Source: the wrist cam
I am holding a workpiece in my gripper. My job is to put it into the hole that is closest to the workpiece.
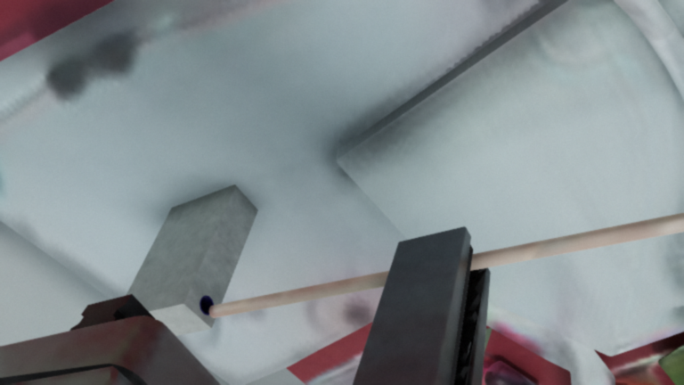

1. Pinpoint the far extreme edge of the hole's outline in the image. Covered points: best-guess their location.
(212, 304)

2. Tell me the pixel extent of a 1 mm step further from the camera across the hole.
2.1

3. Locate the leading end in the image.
(212, 311)

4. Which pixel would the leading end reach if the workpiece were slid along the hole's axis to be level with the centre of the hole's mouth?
(208, 312)

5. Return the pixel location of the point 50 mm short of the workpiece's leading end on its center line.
(336, 288)

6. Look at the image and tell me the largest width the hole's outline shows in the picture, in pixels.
16 px

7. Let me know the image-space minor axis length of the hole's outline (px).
11 px

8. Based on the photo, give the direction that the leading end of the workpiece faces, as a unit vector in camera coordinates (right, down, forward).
[-0.83, 0.23, 0.50]

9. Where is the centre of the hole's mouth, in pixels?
(206, 305)

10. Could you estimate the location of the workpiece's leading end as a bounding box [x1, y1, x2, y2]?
[208, 305, 216, 318]

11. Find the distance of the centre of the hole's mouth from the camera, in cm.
22.7 cm

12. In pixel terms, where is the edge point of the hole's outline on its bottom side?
(208, 313)
